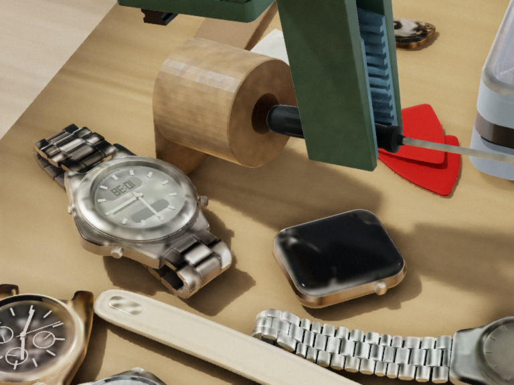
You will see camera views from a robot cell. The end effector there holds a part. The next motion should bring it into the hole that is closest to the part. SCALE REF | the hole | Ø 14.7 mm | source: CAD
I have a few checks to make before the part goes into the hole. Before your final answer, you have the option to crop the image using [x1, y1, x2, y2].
[230, 60, 330, 160]
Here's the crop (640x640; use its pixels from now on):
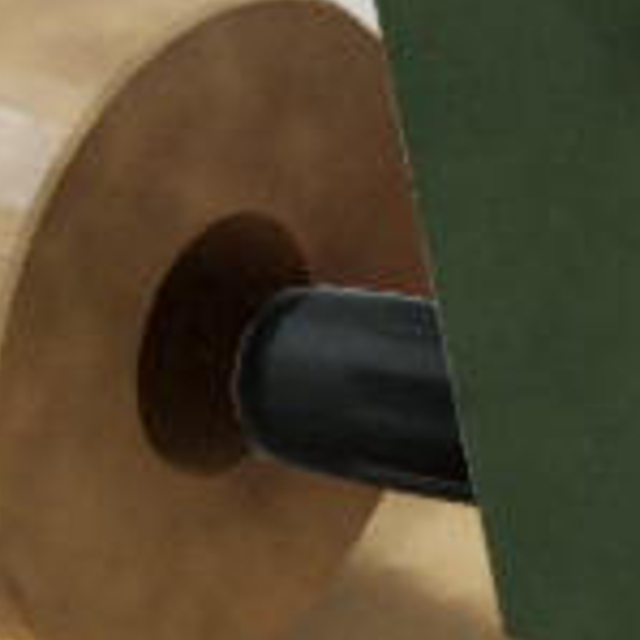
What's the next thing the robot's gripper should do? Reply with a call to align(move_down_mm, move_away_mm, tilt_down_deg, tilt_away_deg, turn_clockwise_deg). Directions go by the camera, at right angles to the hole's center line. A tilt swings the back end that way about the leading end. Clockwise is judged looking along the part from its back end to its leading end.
align(-0.7, 0.2, 7, -7, 0)
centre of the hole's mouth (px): (224, 345)
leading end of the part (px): (265, 371)
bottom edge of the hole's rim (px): (184, 476)
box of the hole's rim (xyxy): [136, 211, 311, 478]
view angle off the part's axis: 61.3°
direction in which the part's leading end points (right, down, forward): [-0.86, -0.17, 0.48]
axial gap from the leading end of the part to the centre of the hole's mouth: 3 mm
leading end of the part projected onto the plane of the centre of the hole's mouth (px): (219, 356)
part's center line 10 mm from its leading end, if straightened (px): (411, 415)
